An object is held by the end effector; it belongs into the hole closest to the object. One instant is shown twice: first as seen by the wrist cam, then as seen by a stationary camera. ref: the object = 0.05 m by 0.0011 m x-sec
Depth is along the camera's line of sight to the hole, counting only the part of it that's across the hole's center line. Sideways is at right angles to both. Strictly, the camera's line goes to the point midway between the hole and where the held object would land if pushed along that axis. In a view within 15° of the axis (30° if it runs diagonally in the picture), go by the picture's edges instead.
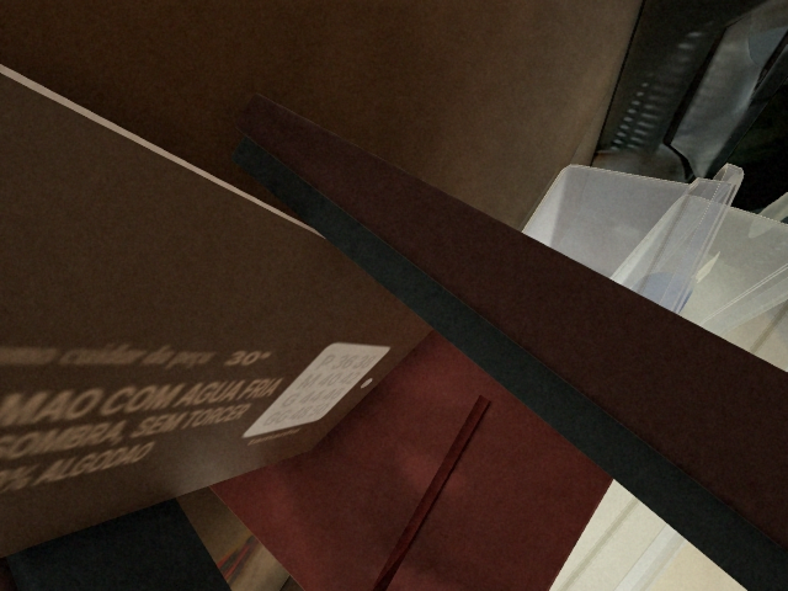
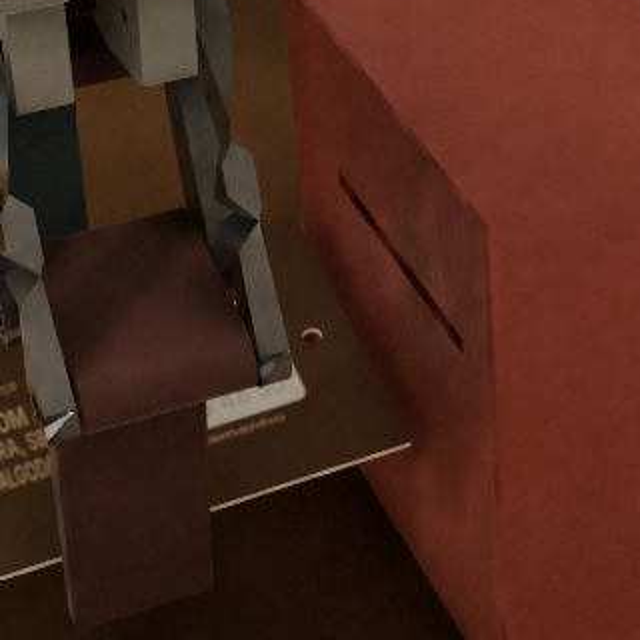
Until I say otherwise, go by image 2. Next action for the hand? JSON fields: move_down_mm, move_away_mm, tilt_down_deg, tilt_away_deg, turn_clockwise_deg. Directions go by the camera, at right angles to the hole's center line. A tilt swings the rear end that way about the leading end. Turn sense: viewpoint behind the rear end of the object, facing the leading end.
{"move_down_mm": -8.4, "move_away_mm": -26.6, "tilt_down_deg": -2, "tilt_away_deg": 0, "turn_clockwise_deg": -17}
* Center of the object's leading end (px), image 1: (378, 380)
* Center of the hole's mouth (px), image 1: (428, 501)
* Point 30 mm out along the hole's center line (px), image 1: (367, 567)
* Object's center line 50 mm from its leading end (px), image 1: (187, 398)
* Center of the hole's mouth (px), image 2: (397, 257)
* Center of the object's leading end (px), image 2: (350, 326)
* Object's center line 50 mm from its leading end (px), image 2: (46, 419)
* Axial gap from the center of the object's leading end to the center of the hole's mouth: 3 mm
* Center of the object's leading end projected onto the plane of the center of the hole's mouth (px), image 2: (368, 321)
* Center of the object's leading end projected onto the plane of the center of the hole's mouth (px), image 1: (383, 379)
